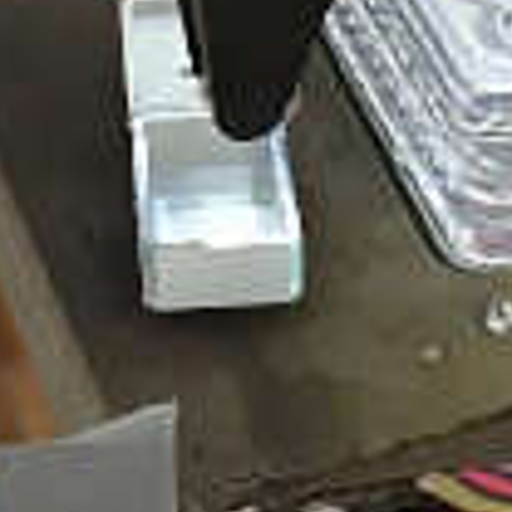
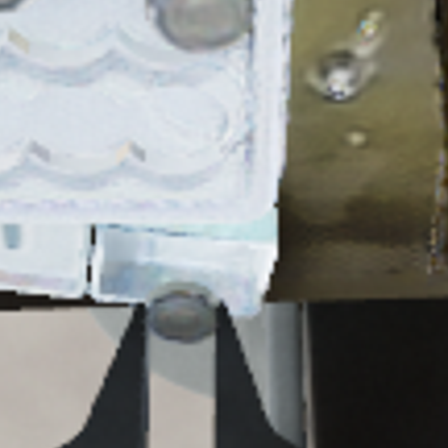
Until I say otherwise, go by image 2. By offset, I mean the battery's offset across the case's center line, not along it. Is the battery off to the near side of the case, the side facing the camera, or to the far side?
near
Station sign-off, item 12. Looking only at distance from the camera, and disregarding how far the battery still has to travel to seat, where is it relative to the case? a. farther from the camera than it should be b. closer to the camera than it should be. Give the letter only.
b
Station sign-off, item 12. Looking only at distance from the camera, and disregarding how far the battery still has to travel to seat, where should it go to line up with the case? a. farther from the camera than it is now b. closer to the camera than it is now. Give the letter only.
a
